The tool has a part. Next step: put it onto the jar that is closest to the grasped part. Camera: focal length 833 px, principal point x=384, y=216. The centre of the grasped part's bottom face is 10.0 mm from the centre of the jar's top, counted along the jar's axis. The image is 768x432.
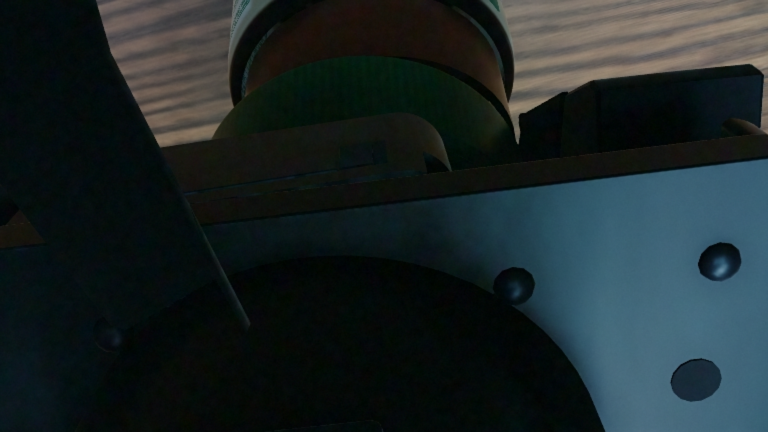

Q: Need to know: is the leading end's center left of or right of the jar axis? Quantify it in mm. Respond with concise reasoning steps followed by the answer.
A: Leading end at x=363, y=200, jar at x=380, y=162
Gap along the axis ≈ 10.0 mm
Pushed straight on, it lands at x=361, y=166
Its miss has a component of 19.4 px left
Scale that way ≈ 4.61 px/mm
Offset = 19.4 / 4.61 = 4.2 mm
Answer: left, 4.2 mm
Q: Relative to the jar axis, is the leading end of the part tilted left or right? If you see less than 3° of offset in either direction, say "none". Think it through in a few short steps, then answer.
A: Leading end at x=363, y=200
10 mm back along its center line: x=364, y=231
If it were straight, that would be at x=366, y=238
The difference has a component of 0.8 px left
At about 4.98 px/mm, that's 0.8 / 4.98 = 0.2 mm
Its back end leans asin(0.2 / 10) = 1° that way, so its leading end points right
Answer: none
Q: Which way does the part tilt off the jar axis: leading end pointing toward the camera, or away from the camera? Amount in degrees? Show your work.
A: If it were straight, the part would be seen about 49° from end-on
It's seen about 38° from end-on
Its back end leans 49 - 38 = 11° toward the camera, so its leading end points away from the camera
Answer: away, 11°
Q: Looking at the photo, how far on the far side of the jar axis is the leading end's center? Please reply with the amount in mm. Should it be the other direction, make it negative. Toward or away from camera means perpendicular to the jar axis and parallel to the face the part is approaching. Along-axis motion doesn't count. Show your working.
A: Leading end at x=363, y=200, jar at x=380, y=162
Gap along the axis ≈ 10.0 mm
Pushed straight on, it lands at x=361, y=166
Its miss has a component of 1.5 px away from the camera
Scale that way ≈ 3.16 px/mm
Offset = 1.5 / 3.16 = 0.5 mm
Answer: 0.5
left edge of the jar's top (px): x=243, y=174
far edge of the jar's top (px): x=386, y=246
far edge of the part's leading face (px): x=373, y=314
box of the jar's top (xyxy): [241, 55, 513, 246]
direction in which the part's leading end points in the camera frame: [-0.05, -0.62, 0.78]
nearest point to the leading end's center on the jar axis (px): x=383, y=197
